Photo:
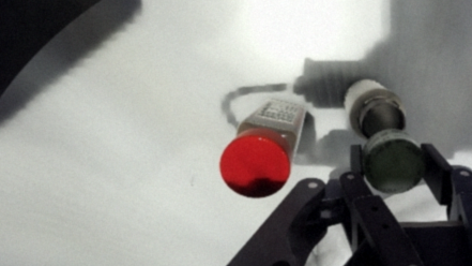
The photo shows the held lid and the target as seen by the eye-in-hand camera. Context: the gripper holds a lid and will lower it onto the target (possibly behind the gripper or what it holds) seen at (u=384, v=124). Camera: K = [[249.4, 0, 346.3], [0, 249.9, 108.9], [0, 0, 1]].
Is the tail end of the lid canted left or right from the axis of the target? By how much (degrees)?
Left, 4°
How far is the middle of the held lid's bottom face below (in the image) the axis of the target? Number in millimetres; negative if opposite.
15
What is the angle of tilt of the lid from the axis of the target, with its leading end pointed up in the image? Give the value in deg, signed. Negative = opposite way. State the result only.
4
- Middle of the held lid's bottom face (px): (390, 156)
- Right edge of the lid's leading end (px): (419, 156)
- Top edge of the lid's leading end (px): (392, 129)
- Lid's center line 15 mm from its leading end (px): (395, 168)
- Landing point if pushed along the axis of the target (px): (382, 143)
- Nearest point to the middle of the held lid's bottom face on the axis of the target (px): (392, 135)
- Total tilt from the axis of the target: 6°
